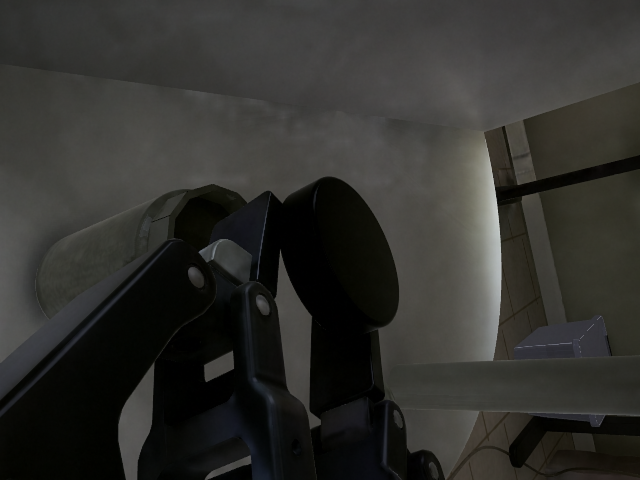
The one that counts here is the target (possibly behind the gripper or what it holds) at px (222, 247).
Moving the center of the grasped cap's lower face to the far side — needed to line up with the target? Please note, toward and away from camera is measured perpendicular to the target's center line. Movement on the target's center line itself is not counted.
no

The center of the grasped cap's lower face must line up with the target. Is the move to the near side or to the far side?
near side

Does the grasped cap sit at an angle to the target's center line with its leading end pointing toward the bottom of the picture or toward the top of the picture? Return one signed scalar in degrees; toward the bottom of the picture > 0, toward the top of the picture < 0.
9.9

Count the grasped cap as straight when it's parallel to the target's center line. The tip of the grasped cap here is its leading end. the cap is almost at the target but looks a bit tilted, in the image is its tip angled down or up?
its tip is angled down.

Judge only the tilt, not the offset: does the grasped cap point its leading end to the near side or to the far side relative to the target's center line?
near side

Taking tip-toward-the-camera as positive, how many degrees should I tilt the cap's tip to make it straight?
-11.7 degrees

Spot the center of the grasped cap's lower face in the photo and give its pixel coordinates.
(326, 263)

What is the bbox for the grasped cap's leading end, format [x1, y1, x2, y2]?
[277, 191, 367, 339]

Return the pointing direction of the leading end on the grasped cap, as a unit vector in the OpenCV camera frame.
[-0.81, 0.37, 0.46]

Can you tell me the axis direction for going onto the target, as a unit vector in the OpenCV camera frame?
[-0.75, 0.18, 0.63]

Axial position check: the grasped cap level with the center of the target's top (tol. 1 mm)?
no

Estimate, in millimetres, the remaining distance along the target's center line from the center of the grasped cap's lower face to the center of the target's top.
28 mm

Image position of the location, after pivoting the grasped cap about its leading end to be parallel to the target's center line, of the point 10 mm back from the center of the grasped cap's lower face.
(353, 257)

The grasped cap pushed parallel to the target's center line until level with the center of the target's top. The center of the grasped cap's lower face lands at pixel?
(261, 276)
